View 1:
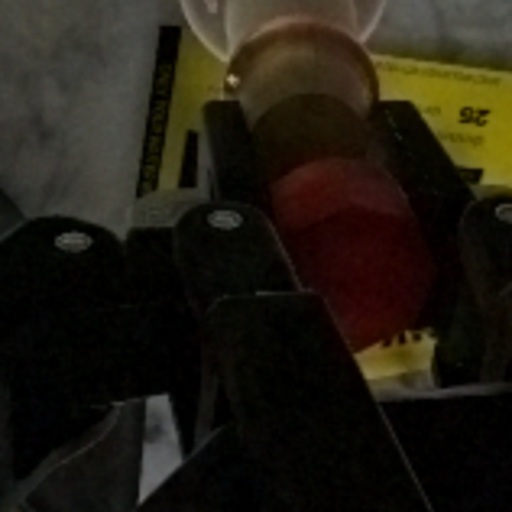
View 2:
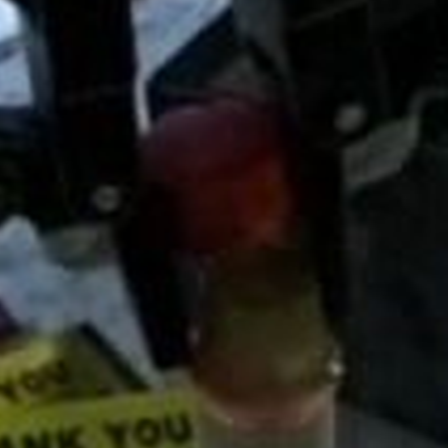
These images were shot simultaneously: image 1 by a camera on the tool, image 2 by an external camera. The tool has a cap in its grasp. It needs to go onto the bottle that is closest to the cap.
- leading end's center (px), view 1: (331, 230)
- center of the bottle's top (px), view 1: (308, 149)
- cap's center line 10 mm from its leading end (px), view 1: (344, 266)
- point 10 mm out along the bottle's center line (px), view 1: (312, 181)
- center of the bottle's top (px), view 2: (257, 276)
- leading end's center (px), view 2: (215, 211)
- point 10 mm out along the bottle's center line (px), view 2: (255, 228)
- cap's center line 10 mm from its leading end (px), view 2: (206, 165)
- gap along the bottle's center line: 8.9 mm
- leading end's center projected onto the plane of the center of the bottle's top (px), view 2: (218, 252)
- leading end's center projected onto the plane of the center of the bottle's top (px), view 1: (326, 199)
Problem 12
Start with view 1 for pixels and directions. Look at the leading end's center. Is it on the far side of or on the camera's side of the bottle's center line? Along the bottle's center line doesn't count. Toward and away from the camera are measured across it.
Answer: far side
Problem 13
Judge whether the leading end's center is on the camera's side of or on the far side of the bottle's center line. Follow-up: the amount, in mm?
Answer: far side, 9.1 mm
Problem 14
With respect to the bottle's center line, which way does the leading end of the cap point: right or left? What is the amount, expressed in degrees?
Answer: left, 6.9°
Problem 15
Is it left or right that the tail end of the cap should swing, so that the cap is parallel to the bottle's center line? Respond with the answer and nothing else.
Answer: left
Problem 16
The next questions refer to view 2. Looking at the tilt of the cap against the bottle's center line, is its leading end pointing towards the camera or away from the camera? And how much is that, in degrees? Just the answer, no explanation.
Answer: away, 3.9°
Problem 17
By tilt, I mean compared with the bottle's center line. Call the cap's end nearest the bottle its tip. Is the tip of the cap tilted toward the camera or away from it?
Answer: away
